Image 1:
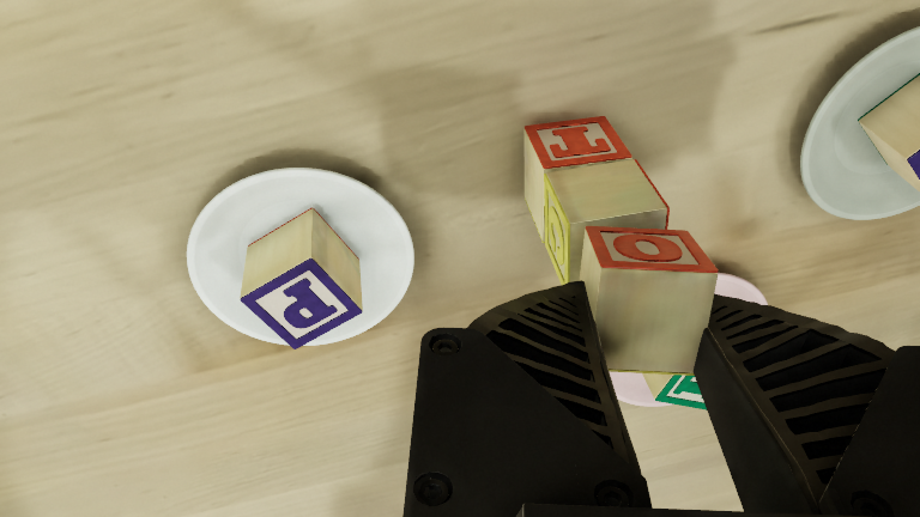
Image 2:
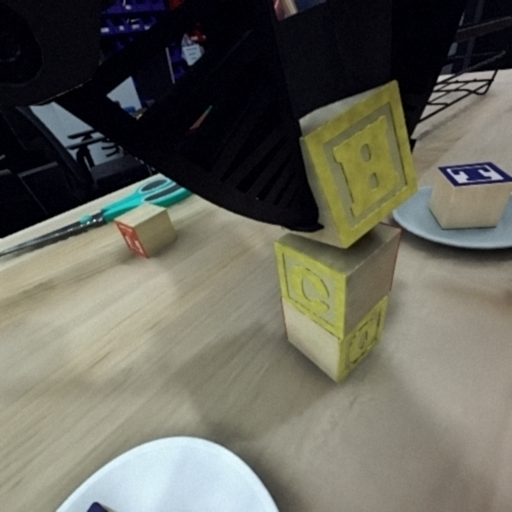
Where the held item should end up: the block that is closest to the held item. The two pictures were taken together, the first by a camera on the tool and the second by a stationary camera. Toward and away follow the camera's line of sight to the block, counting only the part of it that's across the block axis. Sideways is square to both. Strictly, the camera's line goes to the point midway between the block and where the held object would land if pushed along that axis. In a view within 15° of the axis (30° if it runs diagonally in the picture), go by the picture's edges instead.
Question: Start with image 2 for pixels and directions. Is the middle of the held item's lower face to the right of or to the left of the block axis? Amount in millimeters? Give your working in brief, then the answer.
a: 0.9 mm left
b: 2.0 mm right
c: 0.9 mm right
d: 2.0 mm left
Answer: Leading end at (342, 213), block at (335, 234)
Gap along the axis ≈ 8.1 mm
Pushed straight on, it lands at (342, 234)
Its miss has a component of 6.4 px to the right
Scale that way ≈ 3.14 px/mm
Offset = 6.4 / 3.14 = 2.0 mm
=> b
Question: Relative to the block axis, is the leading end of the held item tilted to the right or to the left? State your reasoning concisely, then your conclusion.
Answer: Leading end at (342, 213)
20 mm back along its center line: (321, 152)
If it were straight, that would be at (345, 147)
The difference has a component of 23.2 px to the left
At about 3.79 px/mm, that's 23.2 / 3.79 = 6.1 mm
Its tail end leans asin(6.1 / 20) = 18° that way, so its leading end points to the right
=> right
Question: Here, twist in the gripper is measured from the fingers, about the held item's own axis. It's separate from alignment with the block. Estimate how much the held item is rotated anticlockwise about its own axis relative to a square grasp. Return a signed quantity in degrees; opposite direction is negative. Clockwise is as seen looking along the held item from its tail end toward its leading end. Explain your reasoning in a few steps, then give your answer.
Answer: Across its leading end, its midline runs from (309, 238) to (374, 189)
Square in the fingers, that would run from (309, 238) to (373, 189)
So it's rolled about 0°
=> 0
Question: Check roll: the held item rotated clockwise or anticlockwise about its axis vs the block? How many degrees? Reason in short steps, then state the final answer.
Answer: Across its leading end, its midline runs from (309, 238) to (374, 189)
Matched to the block, that would run from (313, 239) to (368, 189)
So it's rolled about 8° clockwise
=> clockwise, 8°
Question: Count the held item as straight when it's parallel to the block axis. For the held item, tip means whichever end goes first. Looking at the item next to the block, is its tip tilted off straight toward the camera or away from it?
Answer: Its tip is tilted off toward the camera.
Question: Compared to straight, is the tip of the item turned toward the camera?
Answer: Yes
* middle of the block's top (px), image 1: (617, 255)
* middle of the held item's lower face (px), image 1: (629, 276)
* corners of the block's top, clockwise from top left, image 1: (569, 224), (669, 208), (661, 283), (568, 299)
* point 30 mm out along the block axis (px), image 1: (653, 323)
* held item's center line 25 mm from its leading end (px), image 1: (648, 315)
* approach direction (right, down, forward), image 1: [-0.15, -0.60, 0.78]
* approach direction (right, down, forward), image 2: [0.16, 0.79, 0.59]
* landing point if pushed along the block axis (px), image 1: (620, 259)
